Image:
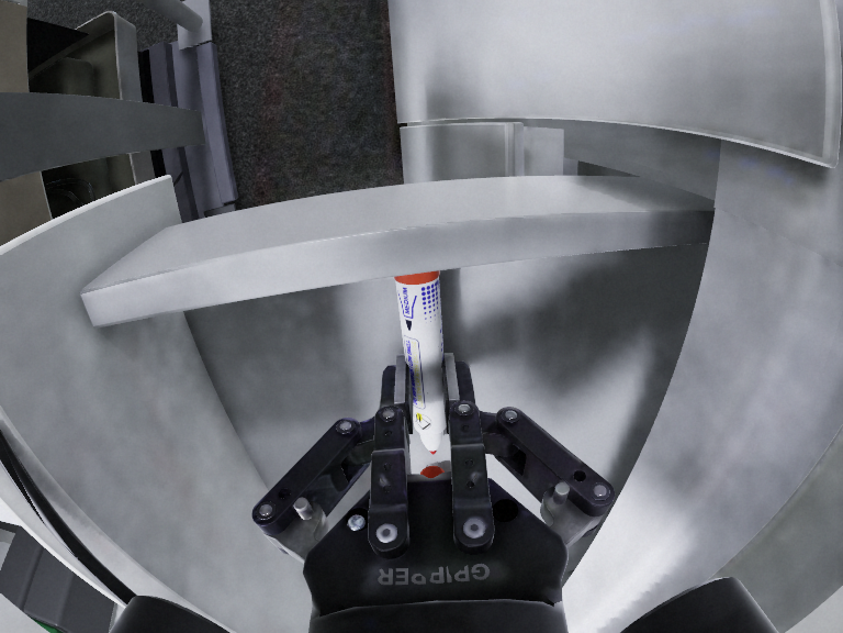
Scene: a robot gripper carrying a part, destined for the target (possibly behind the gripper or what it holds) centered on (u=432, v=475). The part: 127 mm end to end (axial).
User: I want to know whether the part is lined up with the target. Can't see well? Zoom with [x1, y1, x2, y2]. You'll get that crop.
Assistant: [360, 410, 470, 520]
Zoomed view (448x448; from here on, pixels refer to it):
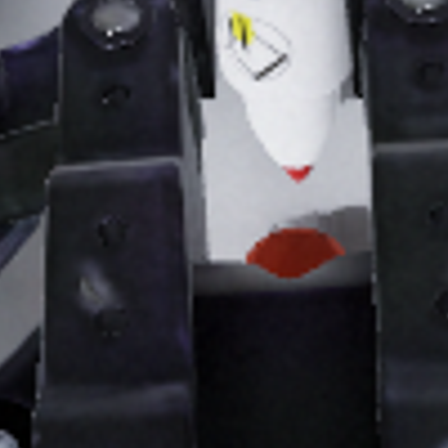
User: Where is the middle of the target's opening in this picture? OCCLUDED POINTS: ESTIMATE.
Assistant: [295, 266]
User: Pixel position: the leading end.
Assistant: [299, 180]
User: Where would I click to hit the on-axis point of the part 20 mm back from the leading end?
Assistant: [291, 93]
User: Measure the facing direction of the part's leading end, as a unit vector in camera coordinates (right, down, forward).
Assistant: [0.08, 0.86, 0.50]
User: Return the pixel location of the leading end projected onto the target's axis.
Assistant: [287, 168]
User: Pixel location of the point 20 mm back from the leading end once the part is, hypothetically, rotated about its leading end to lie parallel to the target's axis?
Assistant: [292, 92]
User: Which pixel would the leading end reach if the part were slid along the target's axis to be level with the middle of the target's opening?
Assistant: [307, 277]
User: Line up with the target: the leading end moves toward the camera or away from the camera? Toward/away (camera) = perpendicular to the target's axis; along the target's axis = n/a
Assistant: Away
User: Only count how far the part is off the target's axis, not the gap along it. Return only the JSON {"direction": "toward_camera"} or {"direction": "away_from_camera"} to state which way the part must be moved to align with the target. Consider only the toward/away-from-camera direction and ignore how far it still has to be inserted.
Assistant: {"direction": "away_from_camera"}
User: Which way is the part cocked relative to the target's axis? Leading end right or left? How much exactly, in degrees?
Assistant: 0.4° right
